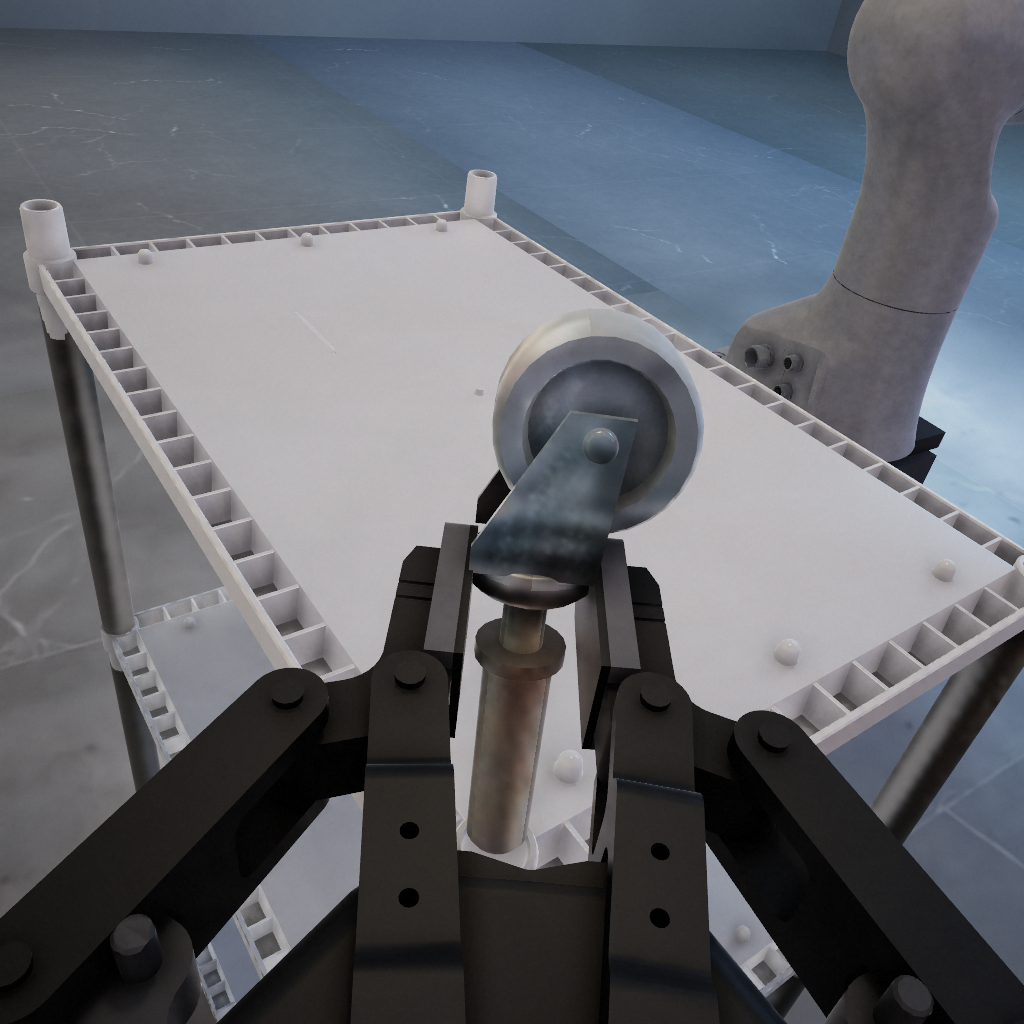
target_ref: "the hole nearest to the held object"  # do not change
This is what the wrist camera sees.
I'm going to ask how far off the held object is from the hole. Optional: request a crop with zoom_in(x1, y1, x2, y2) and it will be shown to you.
zoom_in(350, 680, 660, 990)
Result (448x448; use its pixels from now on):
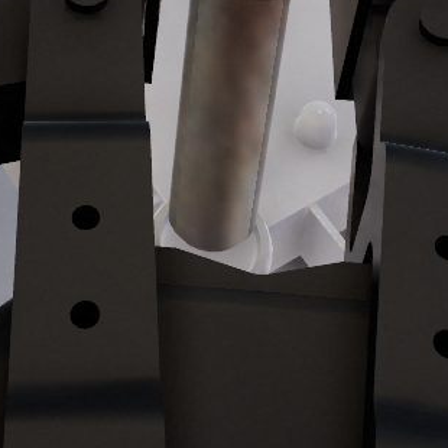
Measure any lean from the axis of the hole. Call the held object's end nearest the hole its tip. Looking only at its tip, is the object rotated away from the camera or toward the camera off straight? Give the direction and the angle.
Toward the camera, 14°
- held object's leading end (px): x=210, y=229
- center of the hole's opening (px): x=210, y=239
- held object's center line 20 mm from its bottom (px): x=228, y=126
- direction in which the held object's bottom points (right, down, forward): [-0.14, 0.91, 0.38]
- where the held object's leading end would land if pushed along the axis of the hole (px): x=209, y=237
